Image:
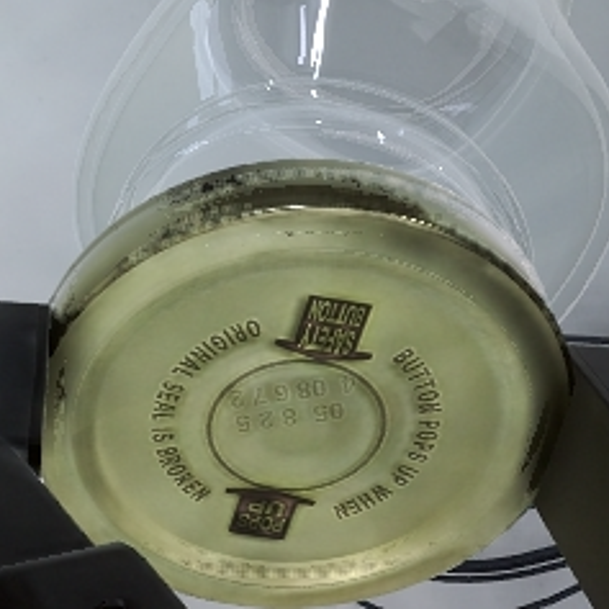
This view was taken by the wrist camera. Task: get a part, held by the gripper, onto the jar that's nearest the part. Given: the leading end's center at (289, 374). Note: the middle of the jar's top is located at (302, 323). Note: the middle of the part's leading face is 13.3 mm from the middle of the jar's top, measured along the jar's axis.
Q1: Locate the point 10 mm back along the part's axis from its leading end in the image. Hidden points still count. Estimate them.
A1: (297, 428)

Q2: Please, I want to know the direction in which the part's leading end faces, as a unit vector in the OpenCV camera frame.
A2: [0.04, -0.55, 0.84]

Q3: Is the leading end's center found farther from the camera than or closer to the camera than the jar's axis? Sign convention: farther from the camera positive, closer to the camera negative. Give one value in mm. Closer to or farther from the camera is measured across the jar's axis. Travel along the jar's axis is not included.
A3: 0

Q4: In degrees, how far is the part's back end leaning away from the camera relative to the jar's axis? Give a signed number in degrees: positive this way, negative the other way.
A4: 7

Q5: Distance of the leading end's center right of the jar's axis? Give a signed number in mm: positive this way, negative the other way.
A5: 0

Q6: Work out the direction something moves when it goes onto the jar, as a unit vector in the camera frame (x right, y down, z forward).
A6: [0.27, -0.41, 0.87]

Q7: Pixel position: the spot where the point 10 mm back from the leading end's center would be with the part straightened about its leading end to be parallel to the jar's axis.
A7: (279, 417)

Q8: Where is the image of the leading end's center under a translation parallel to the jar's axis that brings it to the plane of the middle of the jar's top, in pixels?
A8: (300, 323)

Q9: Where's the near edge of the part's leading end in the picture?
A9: (346, 157)

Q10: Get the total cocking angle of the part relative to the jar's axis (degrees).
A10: 16°
